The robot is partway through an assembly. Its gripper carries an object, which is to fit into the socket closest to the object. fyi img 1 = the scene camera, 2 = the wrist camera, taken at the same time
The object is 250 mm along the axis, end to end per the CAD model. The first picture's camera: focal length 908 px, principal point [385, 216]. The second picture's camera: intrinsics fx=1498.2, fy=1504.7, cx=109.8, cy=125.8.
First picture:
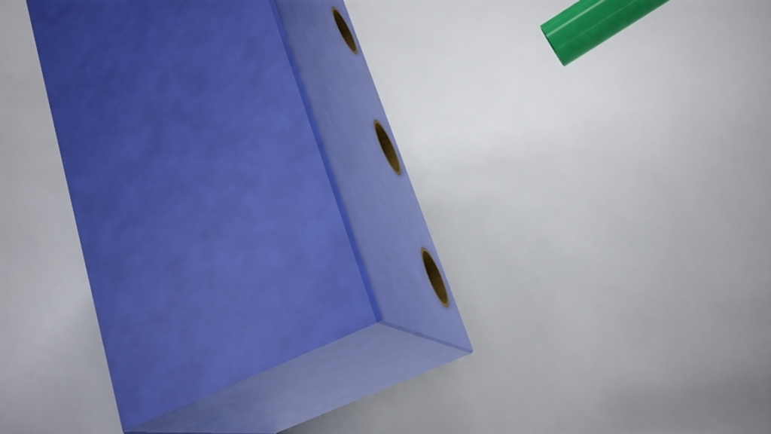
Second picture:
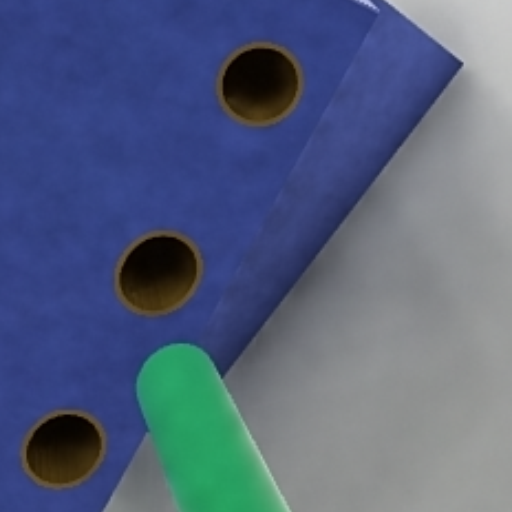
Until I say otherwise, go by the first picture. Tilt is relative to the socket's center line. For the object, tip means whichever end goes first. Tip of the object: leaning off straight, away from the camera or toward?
Toward
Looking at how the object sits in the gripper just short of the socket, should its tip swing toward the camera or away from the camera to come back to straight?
Its tip should swing 2° away from the camera.
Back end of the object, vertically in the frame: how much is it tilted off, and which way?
6°, up
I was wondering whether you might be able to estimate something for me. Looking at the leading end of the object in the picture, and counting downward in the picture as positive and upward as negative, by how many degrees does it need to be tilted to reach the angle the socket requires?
-6°
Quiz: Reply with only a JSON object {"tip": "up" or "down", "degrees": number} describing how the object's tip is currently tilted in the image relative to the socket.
{"tip": "down", "degrees": 6}
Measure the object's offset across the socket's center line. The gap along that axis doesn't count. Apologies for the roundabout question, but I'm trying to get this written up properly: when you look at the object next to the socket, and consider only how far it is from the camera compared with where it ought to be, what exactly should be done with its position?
Move it farther from the camera
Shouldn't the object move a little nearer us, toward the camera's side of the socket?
No
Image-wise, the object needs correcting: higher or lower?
Lower
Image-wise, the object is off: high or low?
High
